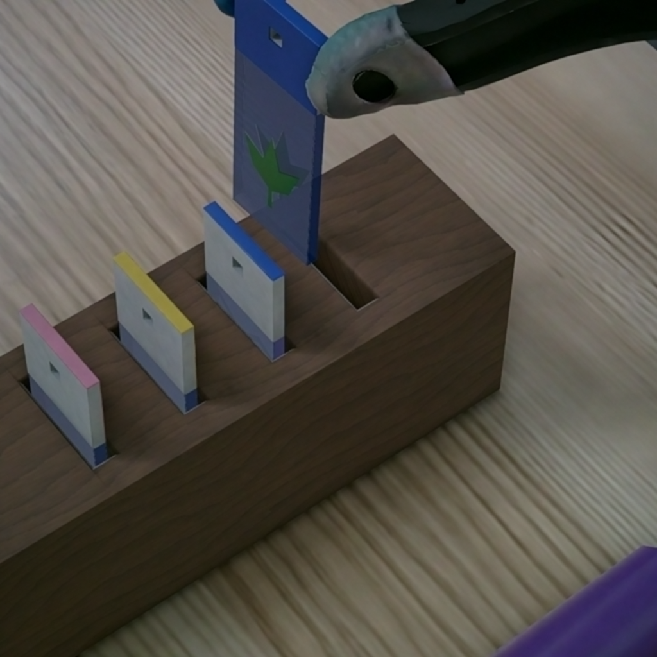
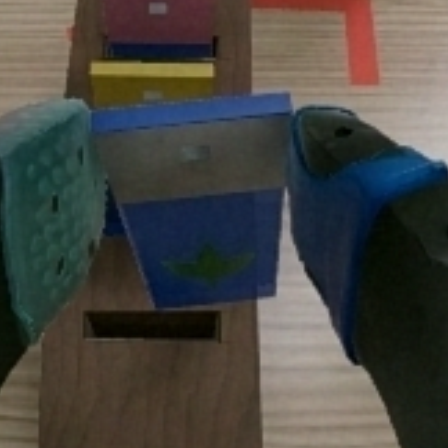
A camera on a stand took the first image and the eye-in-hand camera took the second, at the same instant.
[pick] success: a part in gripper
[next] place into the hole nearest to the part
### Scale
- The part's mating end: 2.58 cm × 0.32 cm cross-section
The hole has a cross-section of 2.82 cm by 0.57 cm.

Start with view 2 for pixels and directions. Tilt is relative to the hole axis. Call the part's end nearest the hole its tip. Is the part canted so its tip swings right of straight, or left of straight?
Right
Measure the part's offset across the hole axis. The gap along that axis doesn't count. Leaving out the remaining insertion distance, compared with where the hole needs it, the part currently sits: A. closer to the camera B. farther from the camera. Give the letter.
B
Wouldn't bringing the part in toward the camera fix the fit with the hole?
Yes
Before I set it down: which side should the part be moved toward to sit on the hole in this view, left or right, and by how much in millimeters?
Left, 14 millimeters
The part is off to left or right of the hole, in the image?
Right
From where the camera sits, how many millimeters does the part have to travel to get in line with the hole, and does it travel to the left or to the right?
14 mm, to the left
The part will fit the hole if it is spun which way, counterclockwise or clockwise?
clockwise
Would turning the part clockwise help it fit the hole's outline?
Yes.
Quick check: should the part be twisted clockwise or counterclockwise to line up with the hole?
clockwise
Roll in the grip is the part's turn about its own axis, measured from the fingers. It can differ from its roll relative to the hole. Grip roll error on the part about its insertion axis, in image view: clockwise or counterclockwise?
counterclockwise
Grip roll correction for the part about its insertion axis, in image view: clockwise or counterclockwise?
clockwise
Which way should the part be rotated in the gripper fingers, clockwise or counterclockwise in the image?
Clockwise
